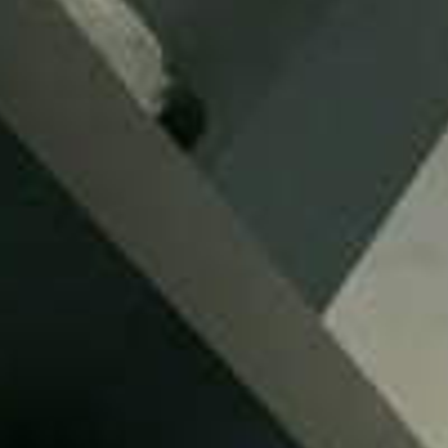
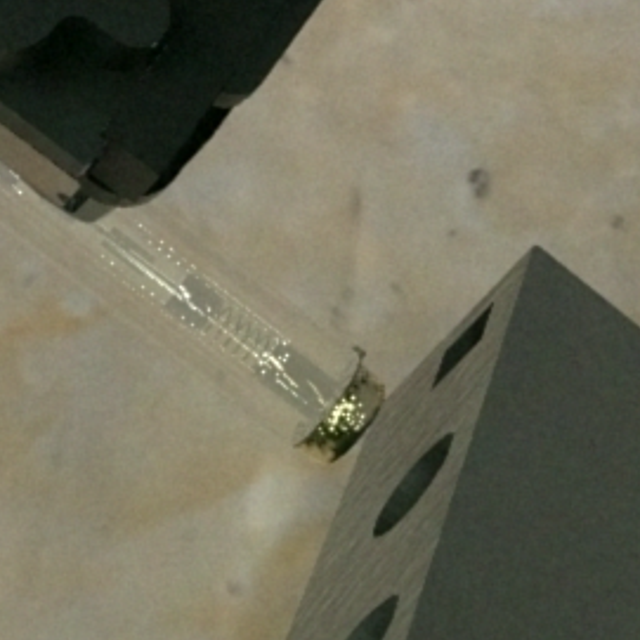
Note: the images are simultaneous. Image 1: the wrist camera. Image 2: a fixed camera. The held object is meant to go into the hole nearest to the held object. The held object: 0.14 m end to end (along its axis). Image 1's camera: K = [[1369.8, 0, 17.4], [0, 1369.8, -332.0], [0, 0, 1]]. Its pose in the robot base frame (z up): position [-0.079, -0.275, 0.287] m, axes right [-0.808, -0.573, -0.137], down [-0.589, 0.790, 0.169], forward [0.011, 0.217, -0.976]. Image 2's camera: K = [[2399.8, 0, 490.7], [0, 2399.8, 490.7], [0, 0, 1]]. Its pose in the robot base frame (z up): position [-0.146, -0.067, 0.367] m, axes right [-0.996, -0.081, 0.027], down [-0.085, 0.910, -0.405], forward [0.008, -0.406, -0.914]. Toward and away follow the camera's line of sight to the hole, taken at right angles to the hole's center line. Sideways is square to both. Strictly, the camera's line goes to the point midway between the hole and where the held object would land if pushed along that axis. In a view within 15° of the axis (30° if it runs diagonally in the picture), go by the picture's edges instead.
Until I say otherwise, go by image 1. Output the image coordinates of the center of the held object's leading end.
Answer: x=137, y=95
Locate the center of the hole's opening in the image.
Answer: x=158, y=127
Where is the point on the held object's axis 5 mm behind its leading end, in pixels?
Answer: x=121, y=77
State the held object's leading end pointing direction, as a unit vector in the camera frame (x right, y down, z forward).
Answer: [0.50, 0.70, 0.51]
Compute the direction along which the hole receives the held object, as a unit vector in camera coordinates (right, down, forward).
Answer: [0.50, 0.71, 0.50]
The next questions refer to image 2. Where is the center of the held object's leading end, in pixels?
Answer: x=361, y=429
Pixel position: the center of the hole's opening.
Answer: x=413, y=484
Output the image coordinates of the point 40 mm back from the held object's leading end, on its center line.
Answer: x=98, y=229
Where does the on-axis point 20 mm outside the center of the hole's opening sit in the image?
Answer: x=286, y=387
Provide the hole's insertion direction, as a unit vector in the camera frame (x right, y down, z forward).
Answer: [0.77, 0.59, 0.23]
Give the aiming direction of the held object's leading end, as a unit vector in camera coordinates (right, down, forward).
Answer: [0.77, 0.59, 0.25]
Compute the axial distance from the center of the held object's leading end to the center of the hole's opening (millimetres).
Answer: 9.6 mm
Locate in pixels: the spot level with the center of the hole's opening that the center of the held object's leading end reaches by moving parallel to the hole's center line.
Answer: x=421, y=476
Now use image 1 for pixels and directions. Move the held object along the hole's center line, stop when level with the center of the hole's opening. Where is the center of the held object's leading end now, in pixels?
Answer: x=166, y=131
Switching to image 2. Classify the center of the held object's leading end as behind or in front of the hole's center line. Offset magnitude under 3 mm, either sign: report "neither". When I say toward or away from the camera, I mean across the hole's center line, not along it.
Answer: neither
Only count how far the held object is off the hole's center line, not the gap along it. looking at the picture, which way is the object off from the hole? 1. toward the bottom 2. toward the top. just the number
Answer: 2
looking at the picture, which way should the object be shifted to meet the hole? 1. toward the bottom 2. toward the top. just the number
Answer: 1
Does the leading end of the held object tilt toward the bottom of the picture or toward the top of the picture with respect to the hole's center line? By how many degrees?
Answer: 0 degrees
